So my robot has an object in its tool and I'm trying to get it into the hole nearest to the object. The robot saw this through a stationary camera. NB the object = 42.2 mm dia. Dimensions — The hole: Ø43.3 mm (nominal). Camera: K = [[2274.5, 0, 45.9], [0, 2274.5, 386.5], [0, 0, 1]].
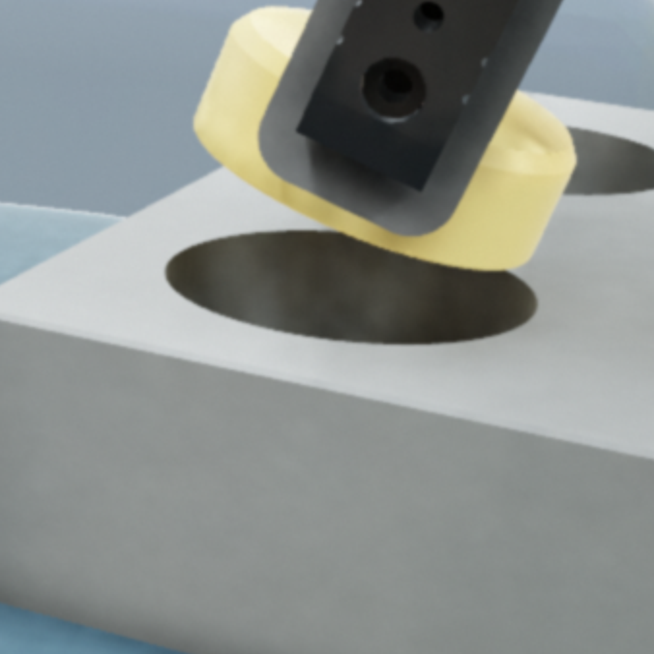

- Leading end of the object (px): (361, 189)
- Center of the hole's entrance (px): (350, 283)
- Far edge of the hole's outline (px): (355, 232)
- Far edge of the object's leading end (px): (366, 143)
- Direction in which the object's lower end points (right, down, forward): [-0.31, 0.87, 0.38]
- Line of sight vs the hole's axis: 73°
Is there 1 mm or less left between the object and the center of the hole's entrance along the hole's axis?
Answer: No
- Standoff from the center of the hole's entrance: 11 mm
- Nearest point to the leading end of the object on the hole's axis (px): (359, 190)
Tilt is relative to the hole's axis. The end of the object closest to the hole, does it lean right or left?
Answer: It leans left.
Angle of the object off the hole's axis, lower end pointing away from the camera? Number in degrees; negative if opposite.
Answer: 1
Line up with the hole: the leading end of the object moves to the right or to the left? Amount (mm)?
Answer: 0 mm
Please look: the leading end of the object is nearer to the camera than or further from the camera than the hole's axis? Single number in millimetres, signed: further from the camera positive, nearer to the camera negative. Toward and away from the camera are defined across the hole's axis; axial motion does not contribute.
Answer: 0
